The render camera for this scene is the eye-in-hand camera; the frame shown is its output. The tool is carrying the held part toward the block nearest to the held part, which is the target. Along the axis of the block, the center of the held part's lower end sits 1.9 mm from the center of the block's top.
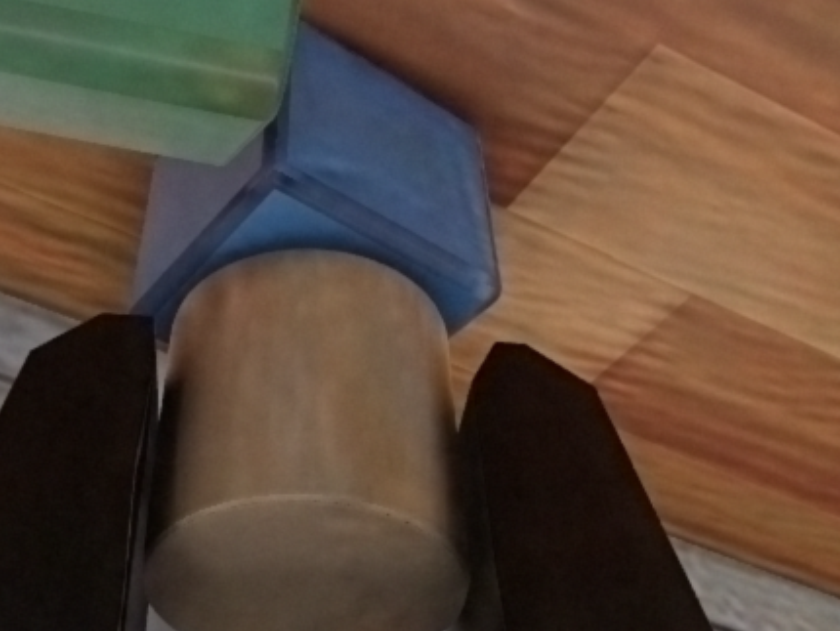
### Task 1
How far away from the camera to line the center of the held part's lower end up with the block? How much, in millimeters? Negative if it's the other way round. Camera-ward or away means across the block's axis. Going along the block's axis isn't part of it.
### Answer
-2
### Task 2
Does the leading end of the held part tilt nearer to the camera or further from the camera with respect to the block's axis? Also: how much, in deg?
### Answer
0 degrees
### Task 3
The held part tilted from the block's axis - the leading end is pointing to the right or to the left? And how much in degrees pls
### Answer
0 degrees
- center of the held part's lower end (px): (308, 342)
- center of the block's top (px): (310, 314)
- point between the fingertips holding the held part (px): (308, 388)
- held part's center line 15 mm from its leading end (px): (306, 460)
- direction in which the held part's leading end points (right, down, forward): [0.05, -0.66, 0.75]
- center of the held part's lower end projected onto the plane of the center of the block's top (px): (308, 328)
